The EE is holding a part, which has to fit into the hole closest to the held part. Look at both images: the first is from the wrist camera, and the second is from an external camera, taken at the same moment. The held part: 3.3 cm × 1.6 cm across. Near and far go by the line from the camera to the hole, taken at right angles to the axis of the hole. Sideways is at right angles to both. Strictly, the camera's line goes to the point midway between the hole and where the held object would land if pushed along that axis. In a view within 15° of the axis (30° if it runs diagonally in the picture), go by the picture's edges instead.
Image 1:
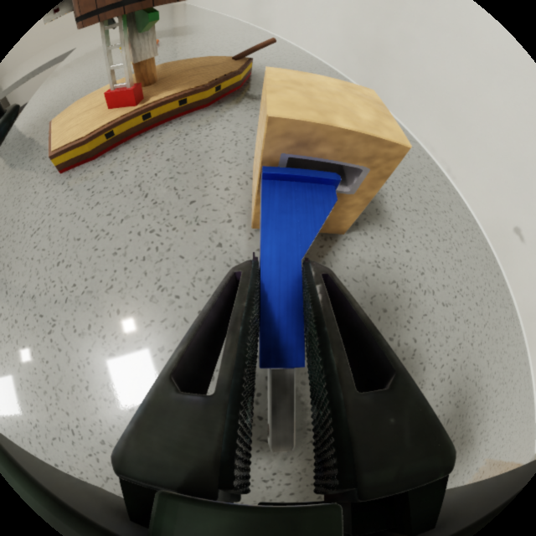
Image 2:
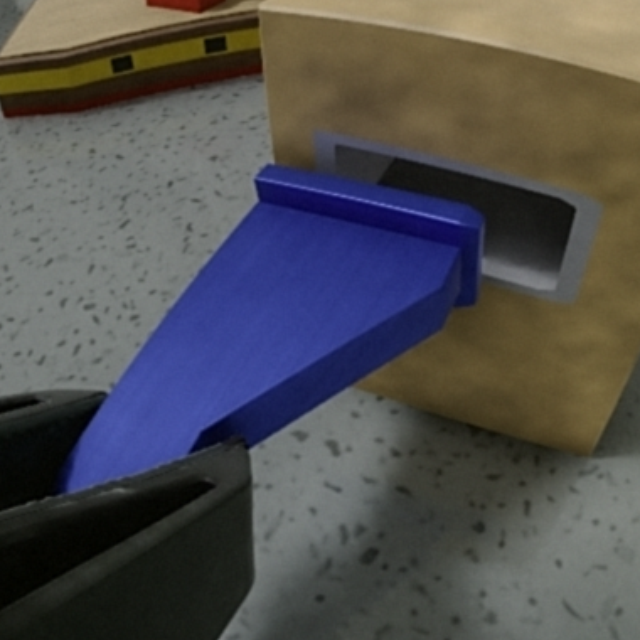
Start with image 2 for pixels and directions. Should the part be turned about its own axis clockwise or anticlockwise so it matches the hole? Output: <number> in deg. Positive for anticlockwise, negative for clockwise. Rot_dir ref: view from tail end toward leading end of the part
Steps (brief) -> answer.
Across its leading end, its midline runs from (275, 205) to (484, 253)
Matched to the hole, that would run from (275, 201) to (484, 257)
So it's rolled about 3° anticlockwise
Answer: -3
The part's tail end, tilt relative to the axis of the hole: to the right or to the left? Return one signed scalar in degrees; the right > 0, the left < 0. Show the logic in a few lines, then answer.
Leading end at (373, 227)
30 mm back along its center line: (269, 393)
If it were straight, that would be at (271, 391)
The difference has a component of 0.8 px to the left
At about 8.74 px/mm, that's 0.8 / 8.74 = 0.1 mm
Its tail end leans asin(0.1 / 30) = 0° that way
Answer: 0
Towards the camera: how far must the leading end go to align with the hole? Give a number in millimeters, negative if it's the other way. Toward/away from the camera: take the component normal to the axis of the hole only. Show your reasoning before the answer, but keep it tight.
Image 2: leading end at (373, 227), hole at (446, 219)
Image 1: leading end at (299, 181), hole at (322, 175)
Let g be the gap along the axis, d the offset away from image 2's camera, and s the offset to the right in image 2
s ≈ -8.2 mm
In image 2 it looks 5.9 mm out along the axis: 0.67 g + 0.74 d + 0.05 s = 5.9
In image 1 it looks -10.3 mm across the axis (right is positive): -0.75 d + 0.67 s = -10.3
Solving: g = 2.3 mm, d = 6.4 mm
Answer: 6.4
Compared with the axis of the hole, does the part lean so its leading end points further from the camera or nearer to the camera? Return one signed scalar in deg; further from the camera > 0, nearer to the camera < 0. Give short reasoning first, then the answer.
If it were straight, the part would be seen about 46° from end-on
It's seen about 48° from end-on
Its tail end leans 48 - 46 = 2° further from the camera, so its leading end points nearer to the camera
Answer: -2
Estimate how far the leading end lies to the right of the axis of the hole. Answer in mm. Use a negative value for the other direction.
-8.2
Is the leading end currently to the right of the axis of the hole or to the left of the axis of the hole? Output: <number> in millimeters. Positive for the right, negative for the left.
-8.2
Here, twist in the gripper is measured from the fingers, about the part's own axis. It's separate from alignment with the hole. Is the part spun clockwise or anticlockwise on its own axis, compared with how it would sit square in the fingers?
Clockwise
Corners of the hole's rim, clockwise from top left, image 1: (288, 157), (363, 169), (349, 192), (281, 184)
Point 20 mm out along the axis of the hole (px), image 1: (329, 212)
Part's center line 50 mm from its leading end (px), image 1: (307, 295)
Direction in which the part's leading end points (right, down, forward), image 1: [0.00, -0.94, 0.35]
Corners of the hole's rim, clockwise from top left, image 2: (334, 143), (578, 203), (554, 293), (340, 235)
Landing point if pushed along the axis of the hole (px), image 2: (380, 217)
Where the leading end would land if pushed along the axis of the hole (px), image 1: (298, 177)
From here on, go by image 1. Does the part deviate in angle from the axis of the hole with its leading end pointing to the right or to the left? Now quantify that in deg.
Right, 1°
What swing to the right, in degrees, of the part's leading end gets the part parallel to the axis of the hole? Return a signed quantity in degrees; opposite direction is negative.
-1
